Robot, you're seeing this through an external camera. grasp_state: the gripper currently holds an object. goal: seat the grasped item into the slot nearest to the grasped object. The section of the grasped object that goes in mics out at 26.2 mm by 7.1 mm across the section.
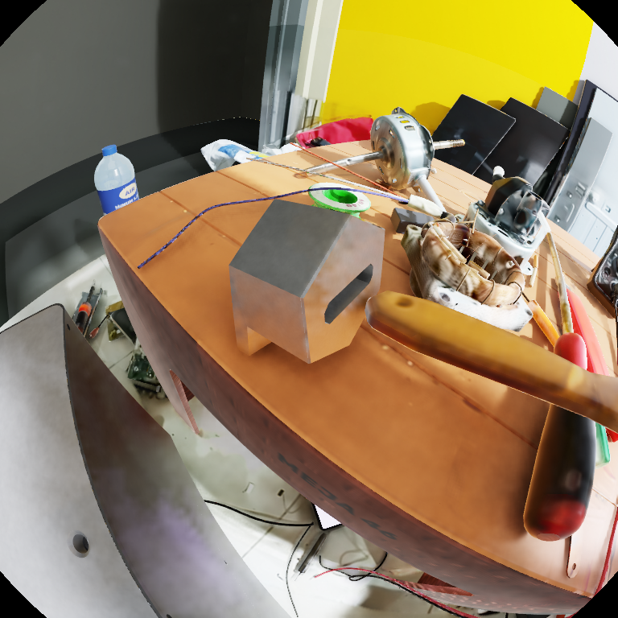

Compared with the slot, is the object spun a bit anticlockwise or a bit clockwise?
clockwise
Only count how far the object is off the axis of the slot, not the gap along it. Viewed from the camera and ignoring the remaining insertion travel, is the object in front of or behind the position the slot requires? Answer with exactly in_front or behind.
behind
